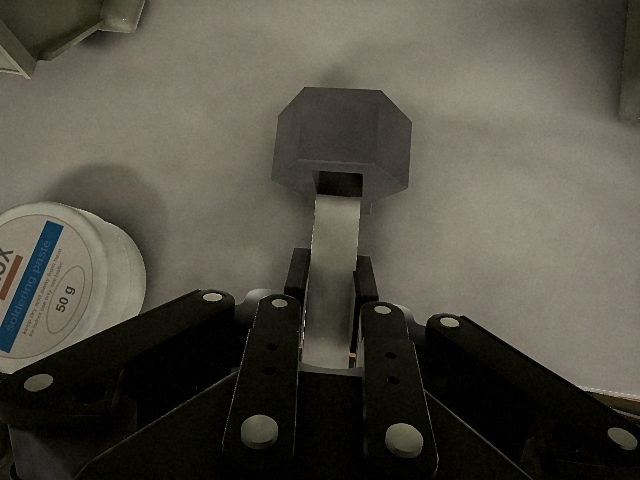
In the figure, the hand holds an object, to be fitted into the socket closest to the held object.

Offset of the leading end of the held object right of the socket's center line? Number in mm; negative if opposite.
0.0
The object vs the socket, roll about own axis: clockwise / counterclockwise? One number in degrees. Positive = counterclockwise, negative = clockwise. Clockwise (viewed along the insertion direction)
-6
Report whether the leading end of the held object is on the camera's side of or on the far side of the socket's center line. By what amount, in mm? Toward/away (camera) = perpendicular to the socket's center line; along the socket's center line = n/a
13.1 mm to the far side
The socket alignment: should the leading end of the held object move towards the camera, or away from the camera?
towards
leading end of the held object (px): (336, 202)
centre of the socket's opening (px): (338, 184)
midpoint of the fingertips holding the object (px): (331, 271)
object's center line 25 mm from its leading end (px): (331, 267)
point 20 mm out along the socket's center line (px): (333, 240)
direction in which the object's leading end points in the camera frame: [0.09, -0.98, 0.18]
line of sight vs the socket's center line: 72°
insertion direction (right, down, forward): [0.09, -0.98, 0.19]
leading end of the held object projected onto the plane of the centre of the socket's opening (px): (337, 195)
